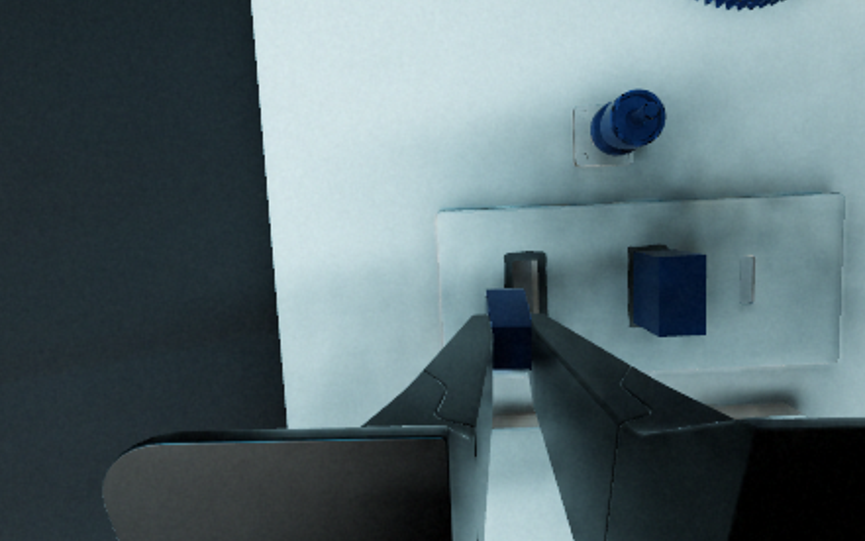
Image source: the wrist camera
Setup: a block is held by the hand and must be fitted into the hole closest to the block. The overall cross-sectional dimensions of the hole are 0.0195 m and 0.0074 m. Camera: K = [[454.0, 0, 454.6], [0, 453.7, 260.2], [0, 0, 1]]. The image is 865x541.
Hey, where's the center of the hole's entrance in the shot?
[526, 293]
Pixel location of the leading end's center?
[501, 321]
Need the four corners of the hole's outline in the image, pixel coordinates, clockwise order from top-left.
[512, 260], [538, 259], [540, 326], [514, 327]
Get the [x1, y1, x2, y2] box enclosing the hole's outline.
[512, 259, 540, 327]
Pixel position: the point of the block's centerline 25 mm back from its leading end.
[511, 347]
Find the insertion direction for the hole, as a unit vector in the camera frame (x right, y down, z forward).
[-0.01, -0.10, 0.99]
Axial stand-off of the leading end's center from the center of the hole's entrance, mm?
Hard to tell when looking along the axis: roughly 0 to 11 mm. A look from the side would settle it.
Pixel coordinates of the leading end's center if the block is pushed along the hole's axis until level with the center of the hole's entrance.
[498, 316]
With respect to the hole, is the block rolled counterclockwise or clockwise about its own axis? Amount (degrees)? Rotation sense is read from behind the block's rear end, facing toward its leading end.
clockwise, 2°
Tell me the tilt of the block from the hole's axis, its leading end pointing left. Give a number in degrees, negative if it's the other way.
-1
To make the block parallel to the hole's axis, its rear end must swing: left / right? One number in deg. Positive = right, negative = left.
1
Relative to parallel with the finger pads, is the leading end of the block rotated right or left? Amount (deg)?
0°
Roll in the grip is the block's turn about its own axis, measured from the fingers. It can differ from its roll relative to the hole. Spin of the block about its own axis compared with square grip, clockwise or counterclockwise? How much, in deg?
clockwise, 1°
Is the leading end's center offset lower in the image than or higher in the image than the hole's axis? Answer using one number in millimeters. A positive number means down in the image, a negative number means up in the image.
6.6
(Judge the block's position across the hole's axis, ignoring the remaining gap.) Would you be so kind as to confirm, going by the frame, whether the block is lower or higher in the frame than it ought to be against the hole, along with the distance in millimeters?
Lower, 6.6 mm
